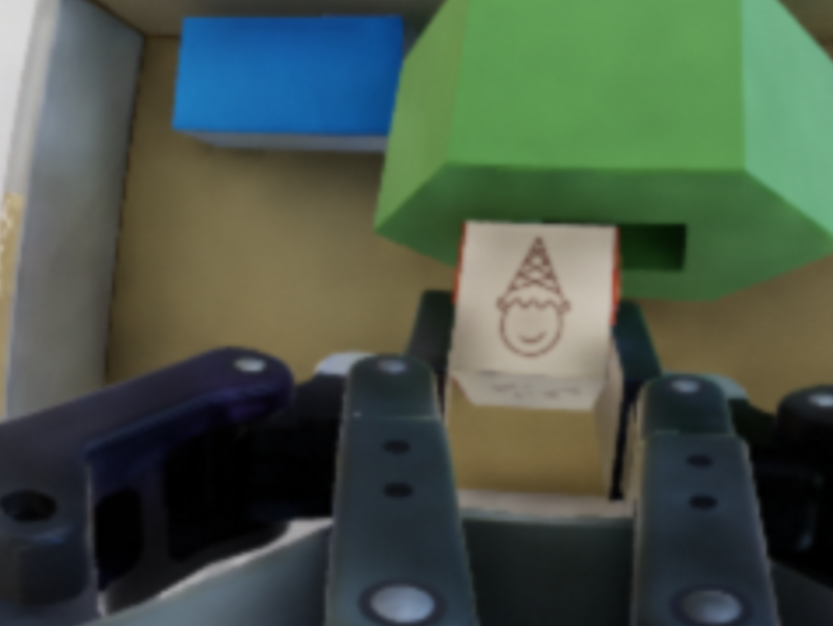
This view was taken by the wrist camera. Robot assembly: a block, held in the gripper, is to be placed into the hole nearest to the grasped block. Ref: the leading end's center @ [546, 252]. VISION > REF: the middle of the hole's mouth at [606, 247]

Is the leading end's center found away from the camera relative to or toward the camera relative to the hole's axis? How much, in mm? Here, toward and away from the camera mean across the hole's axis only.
Can't tell exactly from this view: probably between 9.0 mm toward and 1.0 mm away. I'd look again from closer, or from another side.
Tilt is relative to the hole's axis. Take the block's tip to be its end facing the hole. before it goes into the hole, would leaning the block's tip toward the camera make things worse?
no
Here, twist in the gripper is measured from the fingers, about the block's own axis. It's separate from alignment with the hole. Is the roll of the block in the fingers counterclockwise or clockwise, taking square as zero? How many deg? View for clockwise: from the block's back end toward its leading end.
counterclockwise, 9°
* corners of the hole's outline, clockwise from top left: [517, 218], [687, 223], [683, 271], [537, 266]
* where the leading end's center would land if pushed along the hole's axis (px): [547, 240]
